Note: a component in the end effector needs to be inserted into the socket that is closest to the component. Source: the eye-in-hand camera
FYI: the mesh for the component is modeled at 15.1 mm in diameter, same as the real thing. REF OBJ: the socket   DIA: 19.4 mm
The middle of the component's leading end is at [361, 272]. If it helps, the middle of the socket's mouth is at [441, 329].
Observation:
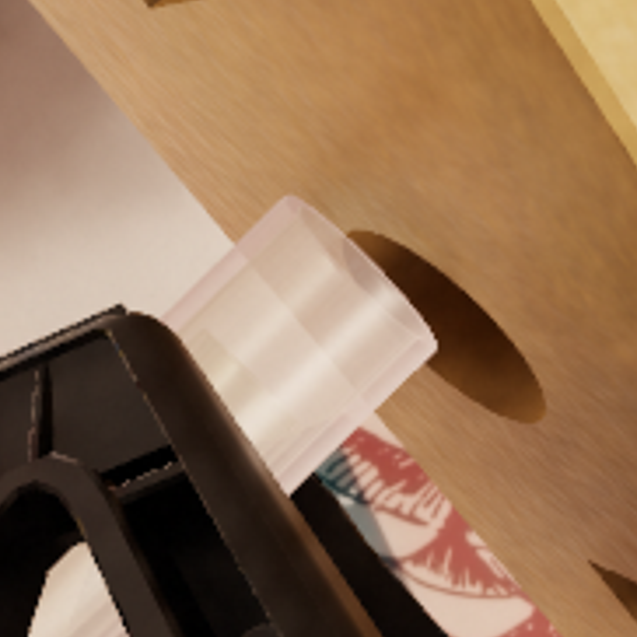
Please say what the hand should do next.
Tilt the component's rear end 9.0 degrees toward the camera, pivoting on its leading end. Move the component 6.9 mm right and 2.1 mm away from the camera. Then push it straight in.
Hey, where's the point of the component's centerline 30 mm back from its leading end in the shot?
[50, 578]
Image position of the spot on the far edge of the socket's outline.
[412, 352]
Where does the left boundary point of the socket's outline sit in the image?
[344, 235]
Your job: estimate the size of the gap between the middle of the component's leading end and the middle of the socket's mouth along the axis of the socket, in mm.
1.7 mm
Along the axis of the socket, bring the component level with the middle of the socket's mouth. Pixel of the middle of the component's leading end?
[377, 255]
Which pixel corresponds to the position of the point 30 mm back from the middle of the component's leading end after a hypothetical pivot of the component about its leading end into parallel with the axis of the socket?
[51, 589]
